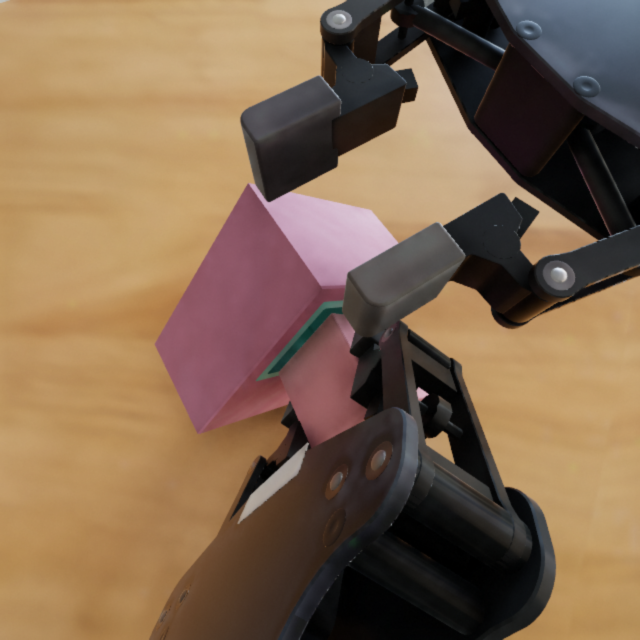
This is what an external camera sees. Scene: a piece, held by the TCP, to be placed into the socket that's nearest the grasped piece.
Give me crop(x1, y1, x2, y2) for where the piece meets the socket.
crop(170, 180, 430, 440)
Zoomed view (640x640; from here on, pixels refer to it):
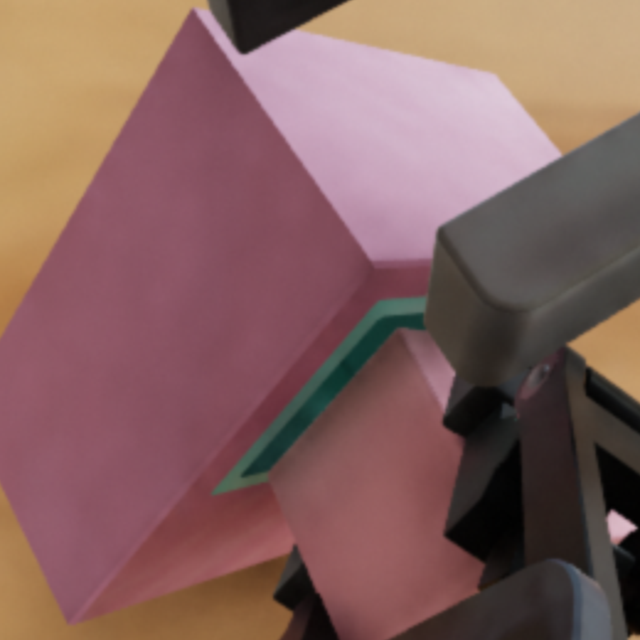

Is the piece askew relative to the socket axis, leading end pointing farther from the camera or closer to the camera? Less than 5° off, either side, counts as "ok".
Farther

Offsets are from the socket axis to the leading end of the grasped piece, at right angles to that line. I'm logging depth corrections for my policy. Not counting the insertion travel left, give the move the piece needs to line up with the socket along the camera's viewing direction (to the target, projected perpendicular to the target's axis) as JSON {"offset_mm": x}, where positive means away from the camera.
{"offset_mm": -2}

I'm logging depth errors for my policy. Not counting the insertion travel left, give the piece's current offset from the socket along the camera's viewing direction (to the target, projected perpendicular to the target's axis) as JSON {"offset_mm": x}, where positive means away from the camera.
{"offset_mm": 2}

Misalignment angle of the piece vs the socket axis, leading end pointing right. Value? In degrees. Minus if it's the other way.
6

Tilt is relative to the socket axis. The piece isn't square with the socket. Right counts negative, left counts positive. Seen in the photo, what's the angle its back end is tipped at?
6°

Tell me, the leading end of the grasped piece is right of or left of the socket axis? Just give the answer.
Right

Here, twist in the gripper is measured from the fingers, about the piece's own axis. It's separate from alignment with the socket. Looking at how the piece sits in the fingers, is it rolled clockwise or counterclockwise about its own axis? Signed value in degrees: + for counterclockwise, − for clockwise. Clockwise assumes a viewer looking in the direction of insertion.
-1

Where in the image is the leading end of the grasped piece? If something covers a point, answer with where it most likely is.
(410, 406)

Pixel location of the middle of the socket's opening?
(388, 388)

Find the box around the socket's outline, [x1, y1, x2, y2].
[238, 302, 531, 478]

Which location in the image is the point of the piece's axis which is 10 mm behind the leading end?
(444, 469)

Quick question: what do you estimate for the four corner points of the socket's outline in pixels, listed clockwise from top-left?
(380, 316), (531, 302), (394, 440), (238, 478)

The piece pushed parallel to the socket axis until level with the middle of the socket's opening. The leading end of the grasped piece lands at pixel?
(398, 388)
